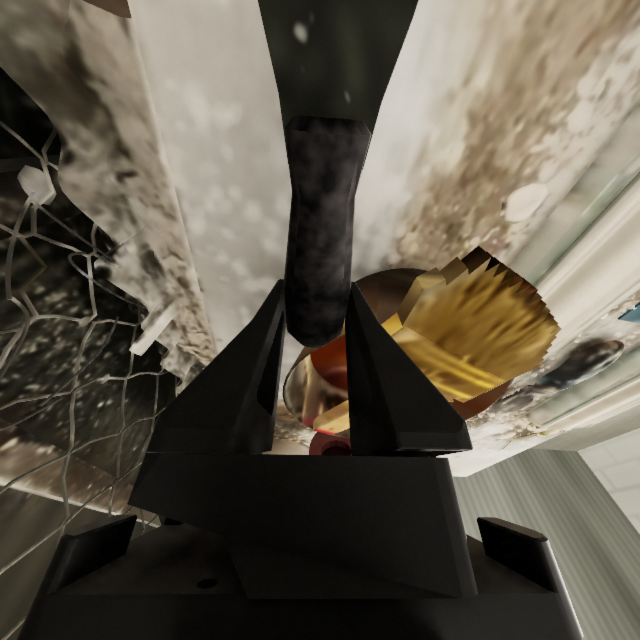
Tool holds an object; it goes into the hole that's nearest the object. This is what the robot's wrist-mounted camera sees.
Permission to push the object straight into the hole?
Not yet. Swing the object's rear end 7° left and 4° away from the camera, pivoting on its leading end. Shift the object 0.012 m right and 0.003 m towards the camera. Then guide it straight in.

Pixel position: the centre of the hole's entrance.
(335, 451)

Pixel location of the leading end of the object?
(313, 341)

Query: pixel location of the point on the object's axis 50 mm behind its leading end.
(319, 271)

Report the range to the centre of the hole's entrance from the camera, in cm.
30.5 cm

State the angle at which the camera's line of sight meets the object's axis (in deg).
38°

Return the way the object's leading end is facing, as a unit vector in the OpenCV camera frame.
[-0.07, 0.69, 0.72]

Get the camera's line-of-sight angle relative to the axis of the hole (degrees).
17°

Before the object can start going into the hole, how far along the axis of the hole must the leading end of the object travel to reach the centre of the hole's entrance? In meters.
Can't tell exactly from this far: roughly 0.179 to 0.211 m. A closer look would help.

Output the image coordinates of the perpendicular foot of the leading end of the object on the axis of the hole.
(332, 343)

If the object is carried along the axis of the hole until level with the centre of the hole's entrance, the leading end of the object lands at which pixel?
(325, 449)
